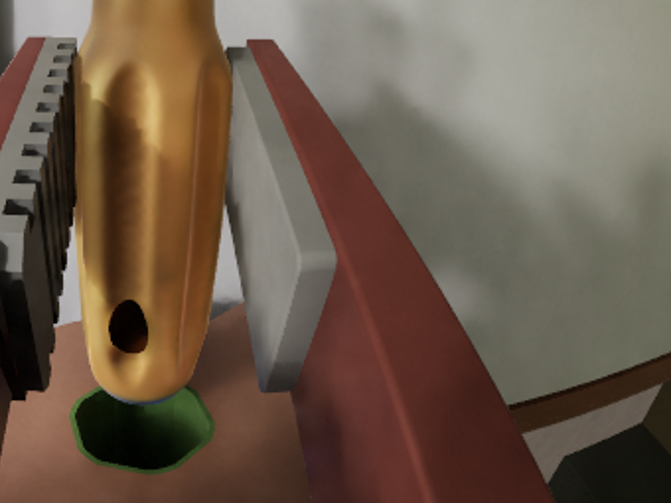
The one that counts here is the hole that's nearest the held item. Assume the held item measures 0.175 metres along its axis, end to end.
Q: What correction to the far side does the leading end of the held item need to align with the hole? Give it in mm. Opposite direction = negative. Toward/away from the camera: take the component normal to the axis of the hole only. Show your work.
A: Leading end at (141,382), hole at (141,420)
Gap along the axis ≈ 3.6 mm
Pushed straight in, it lands at (141,397)
Its miss has a component of 23.3 px to the far side
Scale that way ≈ 4.03 px/mm
Offset = 23.3 / 4.03 = 5.8 mm
Final answer: -5.8

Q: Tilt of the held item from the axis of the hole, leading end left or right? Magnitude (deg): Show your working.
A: Leading end at (141,382)
50 mm back along its center line: (151,95)
If it were straight, that would be at (143,90)
The difference has a component of 7.7 px right
At about 7.68 px/mm, that's 7.7 / 7.68 = 1.0 mm
Its back end leans asin(1.0 / 50) = 1° that way, so its leading end points left
Final answer: 1° left

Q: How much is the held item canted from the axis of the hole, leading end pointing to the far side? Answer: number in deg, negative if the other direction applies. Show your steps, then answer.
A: If it were straight, the held item would be seen about 48° from end-on
It's seen about 45° from end-on
Its back end leans 48 - 45 = 3° to the near side, so its leading end points to the far side
Final answer: 3
